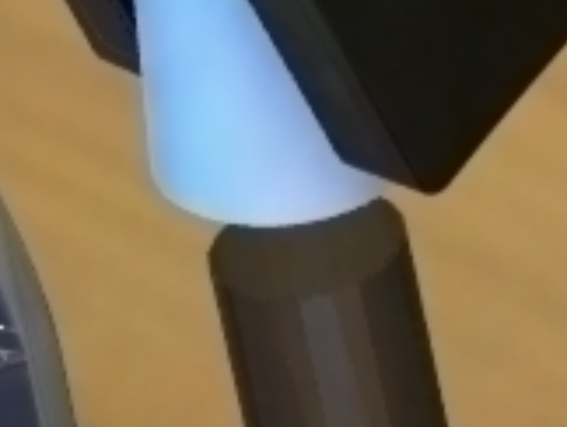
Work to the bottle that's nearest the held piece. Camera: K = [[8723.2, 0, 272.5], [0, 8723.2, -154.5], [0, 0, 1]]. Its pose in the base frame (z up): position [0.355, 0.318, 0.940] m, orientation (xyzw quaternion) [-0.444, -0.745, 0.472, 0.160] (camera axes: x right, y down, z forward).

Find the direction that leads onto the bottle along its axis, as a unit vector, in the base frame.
[0.00, 0.00, -1.00]

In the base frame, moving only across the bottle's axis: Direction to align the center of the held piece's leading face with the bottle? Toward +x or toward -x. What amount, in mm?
0.5 mm -x

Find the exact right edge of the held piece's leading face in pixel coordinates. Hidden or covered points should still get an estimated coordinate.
(414, 139)

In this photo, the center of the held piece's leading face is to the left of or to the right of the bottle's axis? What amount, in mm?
0.3 mm left

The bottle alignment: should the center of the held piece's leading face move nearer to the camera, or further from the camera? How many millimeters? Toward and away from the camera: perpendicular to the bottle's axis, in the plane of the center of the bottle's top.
0.4 mm further

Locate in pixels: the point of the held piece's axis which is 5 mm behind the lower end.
(276, 91)

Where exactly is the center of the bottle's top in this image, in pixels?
(306, 242)

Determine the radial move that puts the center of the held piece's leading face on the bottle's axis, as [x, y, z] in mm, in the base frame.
[-0.5, 0.0, 0.0]

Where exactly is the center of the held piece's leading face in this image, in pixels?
(283, 156)

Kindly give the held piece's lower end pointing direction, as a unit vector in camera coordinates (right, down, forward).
[0.09, 0.87, 0.49]

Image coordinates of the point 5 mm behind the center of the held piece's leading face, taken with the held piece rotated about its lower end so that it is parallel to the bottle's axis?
(269, 92)

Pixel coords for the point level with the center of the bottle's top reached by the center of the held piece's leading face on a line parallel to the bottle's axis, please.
(302, 246)

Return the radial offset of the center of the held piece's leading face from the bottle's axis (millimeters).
0.5
